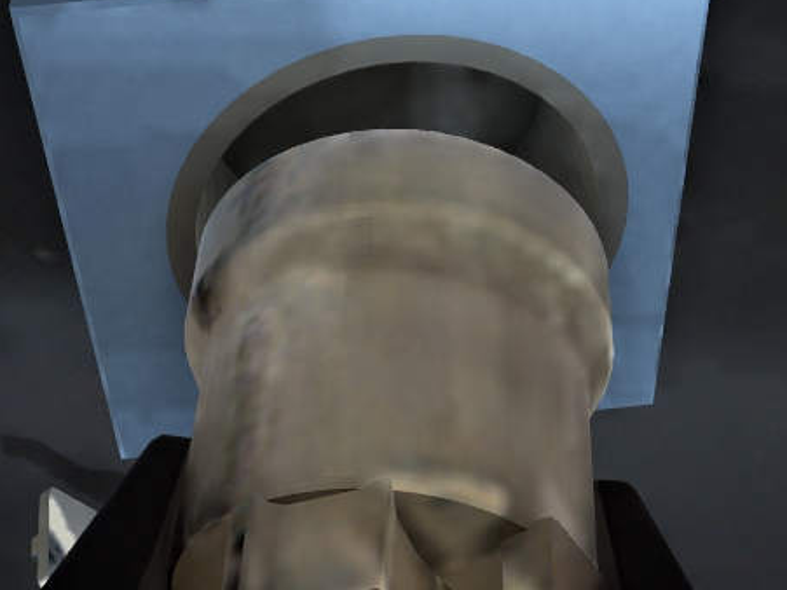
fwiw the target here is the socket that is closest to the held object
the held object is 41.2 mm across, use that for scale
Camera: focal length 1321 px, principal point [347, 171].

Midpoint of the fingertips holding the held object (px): [387, 499]
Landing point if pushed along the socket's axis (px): [393, 236]
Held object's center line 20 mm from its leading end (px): [390, 444]
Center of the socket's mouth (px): [399, 233]
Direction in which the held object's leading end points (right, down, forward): [0.08, -0.67, 0.74]
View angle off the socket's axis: 42°
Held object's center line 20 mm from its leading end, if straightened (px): [428, 435]
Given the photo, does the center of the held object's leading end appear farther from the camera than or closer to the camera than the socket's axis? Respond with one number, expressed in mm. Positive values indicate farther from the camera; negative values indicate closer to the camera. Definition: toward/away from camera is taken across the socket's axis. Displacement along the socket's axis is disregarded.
0
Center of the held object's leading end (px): [401, 279]
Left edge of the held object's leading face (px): [201, 289]
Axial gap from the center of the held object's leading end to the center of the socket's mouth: 7 mm
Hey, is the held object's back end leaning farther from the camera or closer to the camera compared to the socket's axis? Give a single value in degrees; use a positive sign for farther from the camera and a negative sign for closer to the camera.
2
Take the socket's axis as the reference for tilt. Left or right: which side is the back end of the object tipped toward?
Left
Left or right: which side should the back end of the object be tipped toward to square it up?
Right
